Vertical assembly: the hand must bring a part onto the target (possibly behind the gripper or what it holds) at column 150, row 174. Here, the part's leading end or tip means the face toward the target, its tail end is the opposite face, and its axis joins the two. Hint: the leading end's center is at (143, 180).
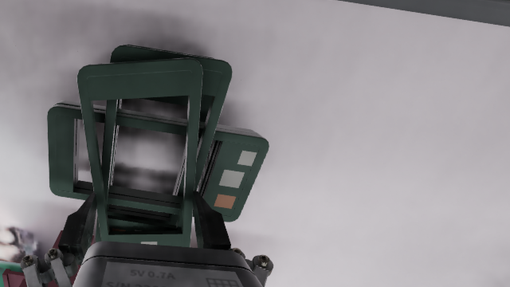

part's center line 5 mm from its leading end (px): (143, 183)
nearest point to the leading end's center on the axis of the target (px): (150, 175)
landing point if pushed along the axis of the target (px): (143, 179)
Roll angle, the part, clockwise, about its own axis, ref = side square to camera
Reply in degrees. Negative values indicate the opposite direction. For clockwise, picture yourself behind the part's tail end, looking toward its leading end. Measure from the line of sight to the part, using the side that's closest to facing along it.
-3
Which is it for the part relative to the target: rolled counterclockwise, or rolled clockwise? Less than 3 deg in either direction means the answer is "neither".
counterclockwise
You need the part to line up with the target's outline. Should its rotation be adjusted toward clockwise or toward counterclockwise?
It should be adjusted toward clockwise.
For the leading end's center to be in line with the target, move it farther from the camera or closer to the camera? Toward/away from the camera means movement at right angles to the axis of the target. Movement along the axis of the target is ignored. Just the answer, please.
closer
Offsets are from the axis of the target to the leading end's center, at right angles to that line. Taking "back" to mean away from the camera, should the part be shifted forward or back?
forward
